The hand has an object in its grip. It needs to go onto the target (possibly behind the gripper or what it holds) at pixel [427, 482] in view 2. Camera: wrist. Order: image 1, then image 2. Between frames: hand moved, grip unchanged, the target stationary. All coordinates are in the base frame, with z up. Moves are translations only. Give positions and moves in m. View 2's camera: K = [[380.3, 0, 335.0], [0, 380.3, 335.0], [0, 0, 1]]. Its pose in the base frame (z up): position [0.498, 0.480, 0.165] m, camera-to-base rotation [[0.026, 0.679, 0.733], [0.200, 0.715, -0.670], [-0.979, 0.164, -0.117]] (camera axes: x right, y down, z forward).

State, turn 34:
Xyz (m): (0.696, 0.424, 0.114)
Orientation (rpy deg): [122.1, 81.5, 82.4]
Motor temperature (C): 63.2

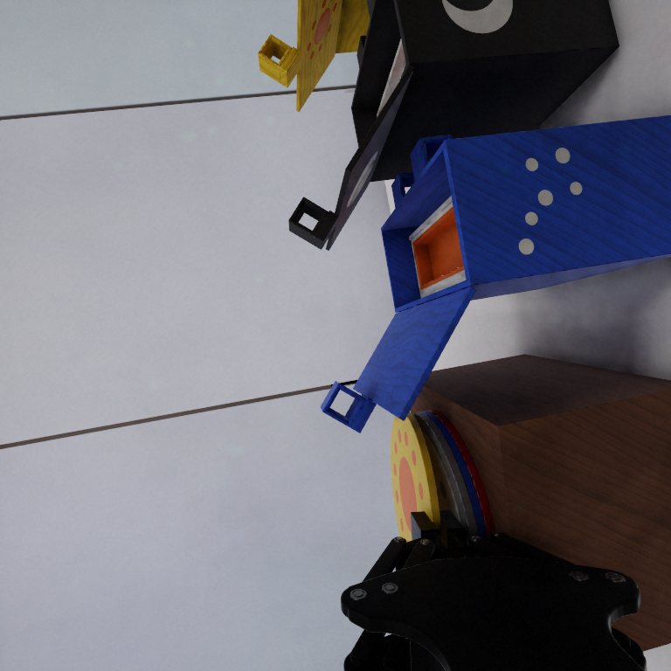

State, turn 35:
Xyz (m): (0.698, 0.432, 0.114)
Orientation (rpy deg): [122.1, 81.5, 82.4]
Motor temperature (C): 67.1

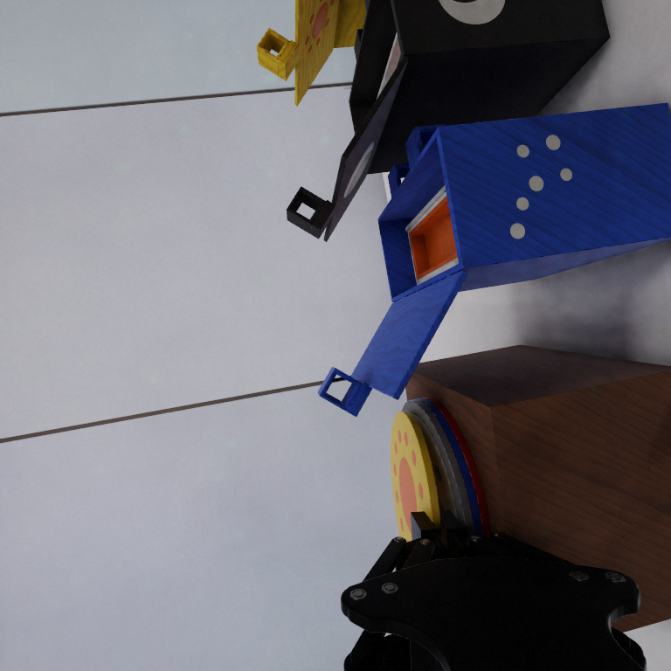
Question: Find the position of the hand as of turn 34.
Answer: (0.696, 0.424, 0.114)
